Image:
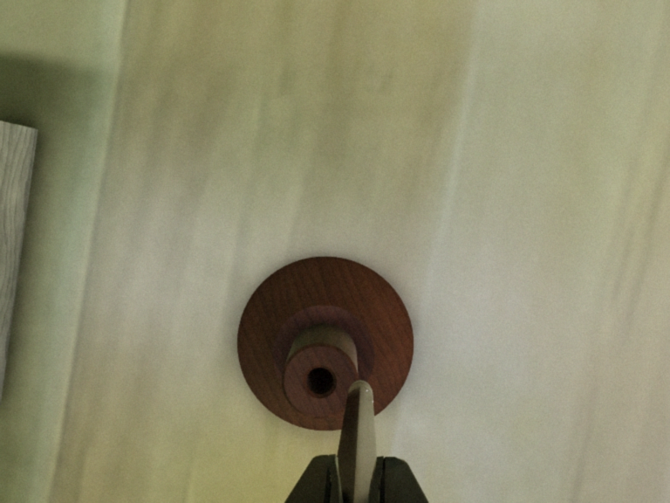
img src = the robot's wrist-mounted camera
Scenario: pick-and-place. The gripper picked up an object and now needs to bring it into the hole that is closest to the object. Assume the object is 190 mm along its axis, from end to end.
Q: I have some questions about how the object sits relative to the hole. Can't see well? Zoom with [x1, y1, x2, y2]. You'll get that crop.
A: [280, 280, 460, 460]
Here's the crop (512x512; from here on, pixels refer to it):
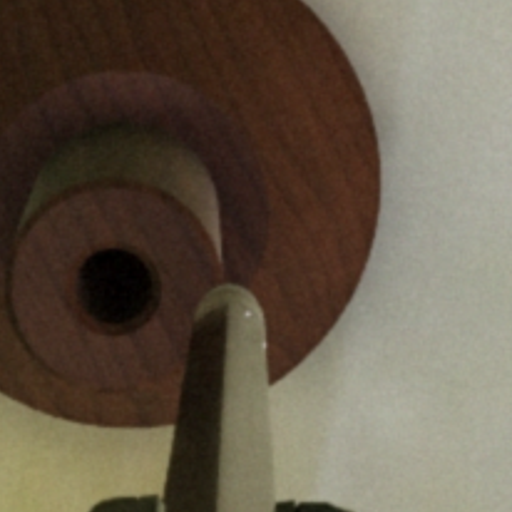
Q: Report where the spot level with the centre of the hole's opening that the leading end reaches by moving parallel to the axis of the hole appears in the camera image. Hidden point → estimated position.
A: (226, 274)
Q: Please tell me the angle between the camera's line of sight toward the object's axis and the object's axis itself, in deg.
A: 8
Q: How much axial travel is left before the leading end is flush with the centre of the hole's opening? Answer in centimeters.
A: 1.65 cm
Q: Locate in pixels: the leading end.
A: (229, 313)
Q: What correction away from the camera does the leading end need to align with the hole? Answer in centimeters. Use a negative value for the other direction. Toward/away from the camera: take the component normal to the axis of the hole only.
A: 0.23
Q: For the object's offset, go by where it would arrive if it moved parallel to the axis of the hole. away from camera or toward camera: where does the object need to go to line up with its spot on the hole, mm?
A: away from camera, 2.3 mm
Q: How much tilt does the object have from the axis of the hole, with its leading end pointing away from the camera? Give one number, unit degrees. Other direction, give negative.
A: 8
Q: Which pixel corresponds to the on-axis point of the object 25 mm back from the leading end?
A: (227, 352)
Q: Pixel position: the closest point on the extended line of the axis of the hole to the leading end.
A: (107, 329)
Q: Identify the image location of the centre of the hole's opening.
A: (113, 288)
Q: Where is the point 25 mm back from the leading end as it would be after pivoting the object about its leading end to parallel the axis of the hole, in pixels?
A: (234, 386)
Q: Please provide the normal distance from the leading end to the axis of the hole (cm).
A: 1.35
